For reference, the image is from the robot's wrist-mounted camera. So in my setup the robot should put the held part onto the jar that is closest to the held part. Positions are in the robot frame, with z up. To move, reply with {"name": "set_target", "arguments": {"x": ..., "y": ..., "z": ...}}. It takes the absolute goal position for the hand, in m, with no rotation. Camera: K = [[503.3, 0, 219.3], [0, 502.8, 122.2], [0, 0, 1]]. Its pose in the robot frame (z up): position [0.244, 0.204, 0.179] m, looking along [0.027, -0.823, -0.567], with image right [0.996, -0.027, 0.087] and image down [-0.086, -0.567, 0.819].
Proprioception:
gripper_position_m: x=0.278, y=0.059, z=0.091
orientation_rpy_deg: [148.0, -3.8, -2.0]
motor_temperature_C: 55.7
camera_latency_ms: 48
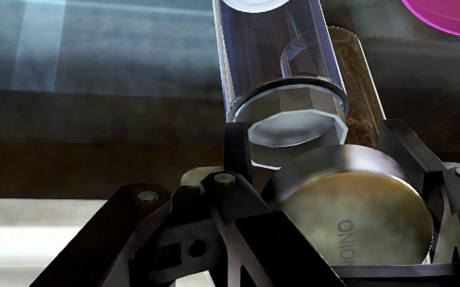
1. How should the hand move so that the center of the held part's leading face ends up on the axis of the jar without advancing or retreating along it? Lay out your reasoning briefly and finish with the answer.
Now at x=0.278, y=0.059, z=0.091
Move by x=-0.004, y=-0.018, z=0.000
x: 0.278 - 0.004 = 0.274
y: 0.059 - 0.018 = 0.041
z: 0.091 + 0.000 = 0.091
=> {"name": "set_target", "arguments": {"x": 0.274, "y": 0.041, "z": 0.091}}

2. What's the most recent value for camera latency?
48 ms

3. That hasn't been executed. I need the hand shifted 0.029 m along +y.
{"name": "set_target", "arguments": {"x": 0.278, "y": 0.088, "z": 0.091}}
